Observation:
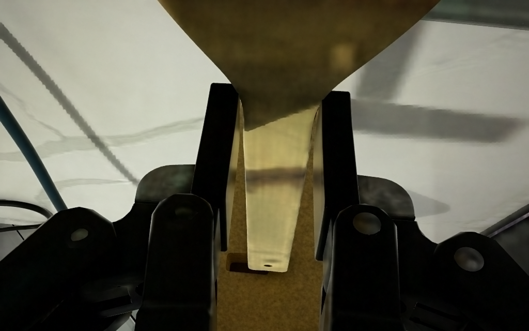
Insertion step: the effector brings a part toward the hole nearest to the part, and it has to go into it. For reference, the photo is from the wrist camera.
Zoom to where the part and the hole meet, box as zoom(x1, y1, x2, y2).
zoom(190, 171, 350, 331)
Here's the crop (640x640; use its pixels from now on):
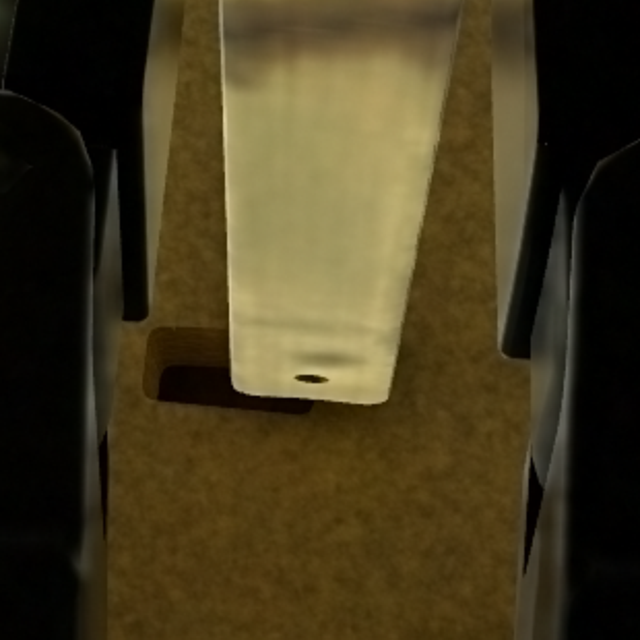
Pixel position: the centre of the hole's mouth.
(230, 368)
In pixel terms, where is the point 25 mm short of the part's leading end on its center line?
(315, 329)
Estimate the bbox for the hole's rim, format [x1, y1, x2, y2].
[142, 326, 318, 414]
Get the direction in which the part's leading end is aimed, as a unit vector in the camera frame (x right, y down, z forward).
[-0.01, 0.40, 0.92]
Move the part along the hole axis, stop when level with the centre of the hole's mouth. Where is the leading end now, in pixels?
(311, 376)
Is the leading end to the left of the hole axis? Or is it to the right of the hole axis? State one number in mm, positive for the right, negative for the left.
11.6
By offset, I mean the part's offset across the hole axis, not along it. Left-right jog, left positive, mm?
11.6 mm
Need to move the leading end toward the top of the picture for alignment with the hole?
yes
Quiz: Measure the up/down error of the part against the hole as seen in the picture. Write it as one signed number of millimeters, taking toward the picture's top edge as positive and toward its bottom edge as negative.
-1.1 mm
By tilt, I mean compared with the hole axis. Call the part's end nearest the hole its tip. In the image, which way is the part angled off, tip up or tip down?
Tip down
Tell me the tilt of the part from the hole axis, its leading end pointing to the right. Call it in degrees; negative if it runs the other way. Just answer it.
-0.4
